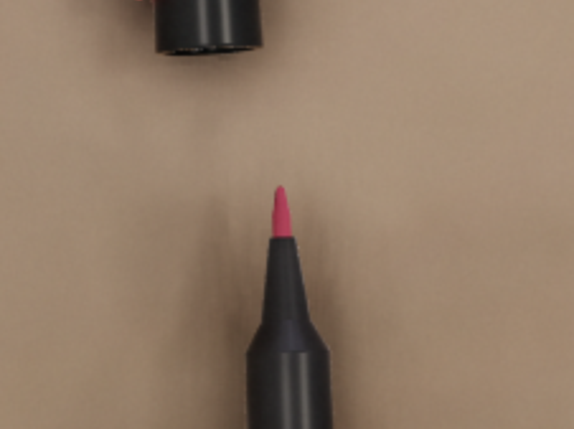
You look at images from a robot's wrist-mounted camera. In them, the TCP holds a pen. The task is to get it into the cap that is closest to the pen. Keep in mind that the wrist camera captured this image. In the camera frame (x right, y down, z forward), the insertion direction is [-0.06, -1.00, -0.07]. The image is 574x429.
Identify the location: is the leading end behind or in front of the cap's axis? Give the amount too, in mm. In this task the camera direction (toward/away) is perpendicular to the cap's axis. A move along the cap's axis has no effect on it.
Can't tell exactly from this view: somewhere between 10.0 mm in front and 5.0 mm behind. A closer look or another angle would help.
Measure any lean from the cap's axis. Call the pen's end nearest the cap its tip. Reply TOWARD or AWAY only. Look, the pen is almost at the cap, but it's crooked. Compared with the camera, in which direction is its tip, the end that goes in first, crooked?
AWAY
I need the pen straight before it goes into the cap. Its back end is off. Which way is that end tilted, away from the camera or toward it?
Toward the camera.
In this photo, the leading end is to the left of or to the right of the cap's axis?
right
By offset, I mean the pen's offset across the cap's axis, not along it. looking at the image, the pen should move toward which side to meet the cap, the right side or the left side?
the left side
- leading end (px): [280, 185]
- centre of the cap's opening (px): [209, 51]
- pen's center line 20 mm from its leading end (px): [288, 390]
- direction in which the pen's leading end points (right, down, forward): [-0.04, -1.00, 0.03]
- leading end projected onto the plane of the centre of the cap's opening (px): [271, 45]
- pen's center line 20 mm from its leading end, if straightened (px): [292, 388]
